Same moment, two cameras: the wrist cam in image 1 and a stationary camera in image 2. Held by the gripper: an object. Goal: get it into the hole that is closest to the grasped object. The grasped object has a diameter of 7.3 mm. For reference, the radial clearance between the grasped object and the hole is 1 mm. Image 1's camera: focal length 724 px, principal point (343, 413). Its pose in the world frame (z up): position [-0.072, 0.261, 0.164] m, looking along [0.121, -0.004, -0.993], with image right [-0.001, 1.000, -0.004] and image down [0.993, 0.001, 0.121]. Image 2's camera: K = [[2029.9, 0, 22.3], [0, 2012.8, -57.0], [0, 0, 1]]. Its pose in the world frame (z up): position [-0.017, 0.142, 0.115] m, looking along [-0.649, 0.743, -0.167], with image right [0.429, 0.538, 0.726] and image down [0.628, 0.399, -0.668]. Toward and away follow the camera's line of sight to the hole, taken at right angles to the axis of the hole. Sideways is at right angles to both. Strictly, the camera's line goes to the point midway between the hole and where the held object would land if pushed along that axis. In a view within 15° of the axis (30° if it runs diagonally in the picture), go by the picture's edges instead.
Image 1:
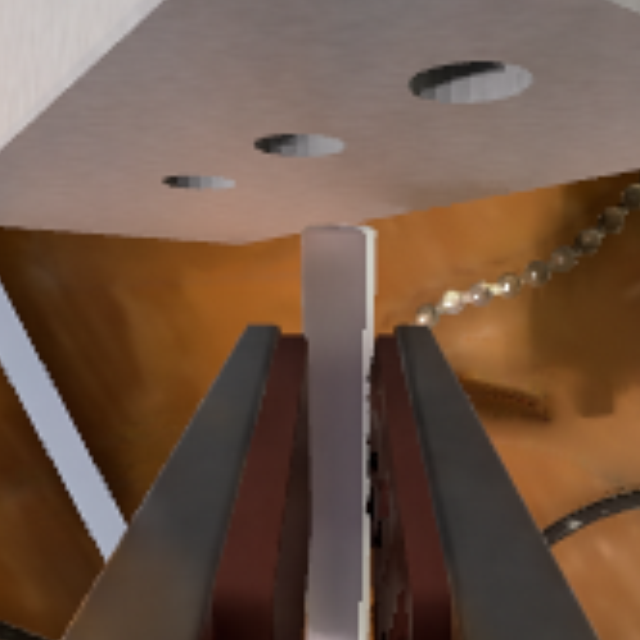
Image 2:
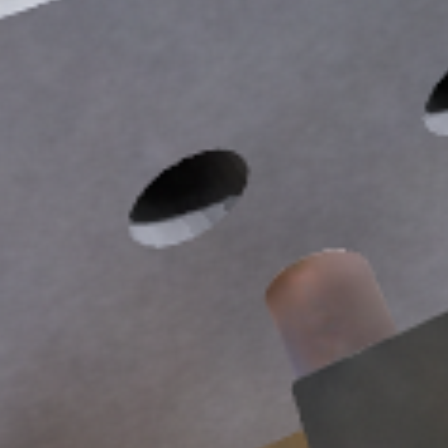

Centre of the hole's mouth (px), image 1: (299, 146)
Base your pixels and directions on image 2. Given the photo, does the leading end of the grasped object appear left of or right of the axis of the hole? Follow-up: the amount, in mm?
Right, 3.9 mm
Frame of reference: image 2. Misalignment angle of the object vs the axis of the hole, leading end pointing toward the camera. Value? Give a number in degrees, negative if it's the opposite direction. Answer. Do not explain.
2
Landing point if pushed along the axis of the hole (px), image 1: (338, 138)
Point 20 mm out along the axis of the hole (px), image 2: (347, 430)
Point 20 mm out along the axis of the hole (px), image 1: (300, 344)
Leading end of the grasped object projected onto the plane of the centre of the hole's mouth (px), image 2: (250, 187)
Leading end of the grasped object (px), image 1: (338, 226)
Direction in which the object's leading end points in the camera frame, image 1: [0.00, -0.95, -0.32]
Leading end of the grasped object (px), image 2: (313, 276)
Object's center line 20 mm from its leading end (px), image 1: (337, 418)
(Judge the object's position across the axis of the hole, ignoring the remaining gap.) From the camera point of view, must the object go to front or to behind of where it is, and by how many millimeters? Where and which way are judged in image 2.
To front, 3.2 mm
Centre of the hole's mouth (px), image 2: (189, 198)
